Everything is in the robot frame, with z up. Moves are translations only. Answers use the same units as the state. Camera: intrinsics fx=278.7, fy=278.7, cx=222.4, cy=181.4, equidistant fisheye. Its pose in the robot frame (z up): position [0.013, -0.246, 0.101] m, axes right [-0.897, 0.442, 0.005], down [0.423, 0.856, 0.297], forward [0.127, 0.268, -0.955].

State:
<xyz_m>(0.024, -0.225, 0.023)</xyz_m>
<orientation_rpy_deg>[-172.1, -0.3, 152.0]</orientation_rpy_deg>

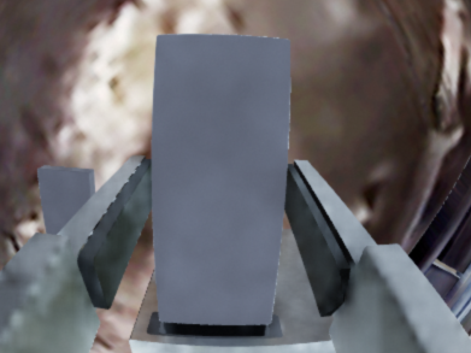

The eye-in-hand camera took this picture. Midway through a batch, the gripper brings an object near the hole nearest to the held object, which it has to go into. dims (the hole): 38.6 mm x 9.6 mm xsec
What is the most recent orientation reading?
[-172.1, -0.3, 152.0]

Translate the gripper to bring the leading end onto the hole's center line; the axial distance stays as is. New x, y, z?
(0.024, -0.225, 0.024)
